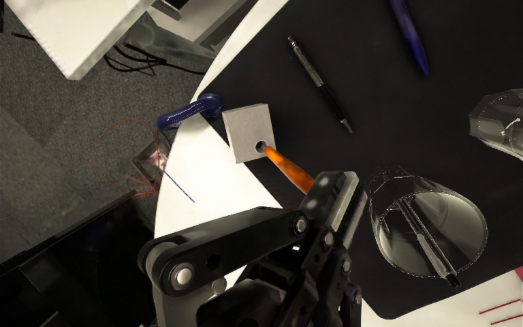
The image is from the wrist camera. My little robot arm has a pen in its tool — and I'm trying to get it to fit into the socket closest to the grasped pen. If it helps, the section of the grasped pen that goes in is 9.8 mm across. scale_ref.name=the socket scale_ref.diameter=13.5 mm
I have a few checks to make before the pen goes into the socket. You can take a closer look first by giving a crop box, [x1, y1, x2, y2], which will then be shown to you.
[200, 90, 300, 190]
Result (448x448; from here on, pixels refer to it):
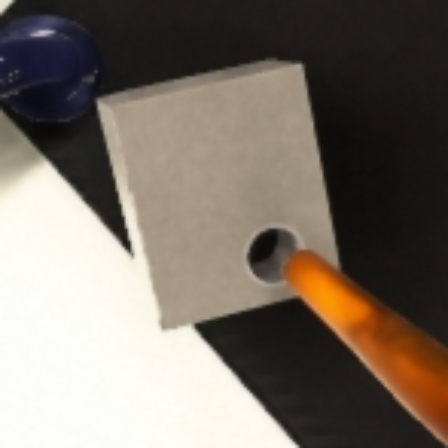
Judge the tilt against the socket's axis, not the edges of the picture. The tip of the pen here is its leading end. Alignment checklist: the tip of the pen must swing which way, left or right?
right
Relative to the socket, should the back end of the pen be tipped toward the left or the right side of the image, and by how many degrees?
Toward the left side, 2 degrees
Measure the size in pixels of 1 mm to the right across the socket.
4.0
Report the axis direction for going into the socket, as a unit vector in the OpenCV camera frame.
[-0.24, -0.25, 0.94]
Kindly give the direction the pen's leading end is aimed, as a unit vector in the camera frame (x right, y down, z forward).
[-0.28, -0.31, 0.91]
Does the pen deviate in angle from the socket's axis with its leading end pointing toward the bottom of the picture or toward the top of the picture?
Up
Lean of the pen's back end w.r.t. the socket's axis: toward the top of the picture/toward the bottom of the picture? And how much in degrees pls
4° down
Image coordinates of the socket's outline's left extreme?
(247, 257)
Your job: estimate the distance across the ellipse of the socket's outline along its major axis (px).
56
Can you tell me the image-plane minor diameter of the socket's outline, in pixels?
53
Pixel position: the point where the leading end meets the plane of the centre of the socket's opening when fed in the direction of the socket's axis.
(279, 249)
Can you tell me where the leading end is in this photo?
(282, 251)
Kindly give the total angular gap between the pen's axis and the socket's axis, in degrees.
5
